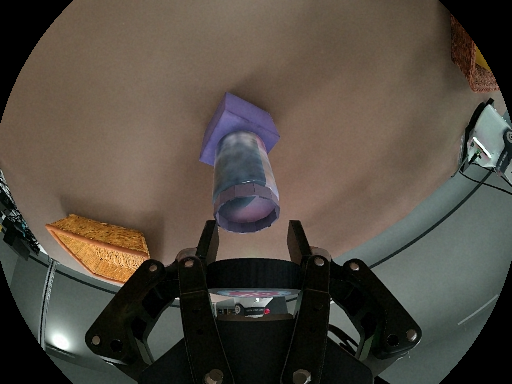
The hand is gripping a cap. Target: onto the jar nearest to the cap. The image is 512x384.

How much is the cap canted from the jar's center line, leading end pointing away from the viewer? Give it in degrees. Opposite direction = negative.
-4.3

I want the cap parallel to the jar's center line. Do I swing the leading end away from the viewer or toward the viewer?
away

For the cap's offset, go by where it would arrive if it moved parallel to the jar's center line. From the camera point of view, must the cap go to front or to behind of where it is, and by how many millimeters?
To behind, 2.6 mm

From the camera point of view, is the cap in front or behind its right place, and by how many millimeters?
In front, 2.6 mm

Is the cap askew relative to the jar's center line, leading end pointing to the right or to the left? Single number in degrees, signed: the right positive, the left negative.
7.3

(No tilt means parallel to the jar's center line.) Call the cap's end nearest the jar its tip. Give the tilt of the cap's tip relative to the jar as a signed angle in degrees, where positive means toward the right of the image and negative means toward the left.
+7.3°

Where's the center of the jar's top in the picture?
(247, 217)

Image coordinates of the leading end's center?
(254, 270)

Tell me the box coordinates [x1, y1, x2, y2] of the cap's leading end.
[207, 257, 301, 279]

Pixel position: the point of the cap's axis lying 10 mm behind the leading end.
(253, 288)

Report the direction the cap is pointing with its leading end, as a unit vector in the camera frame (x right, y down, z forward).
[0.00, -0.79, 0.61]

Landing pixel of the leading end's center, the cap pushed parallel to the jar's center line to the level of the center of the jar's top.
(247, 214)

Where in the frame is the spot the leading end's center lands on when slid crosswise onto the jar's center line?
(254, 272)

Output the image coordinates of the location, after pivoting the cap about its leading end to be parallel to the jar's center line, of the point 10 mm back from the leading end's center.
(256, 287)
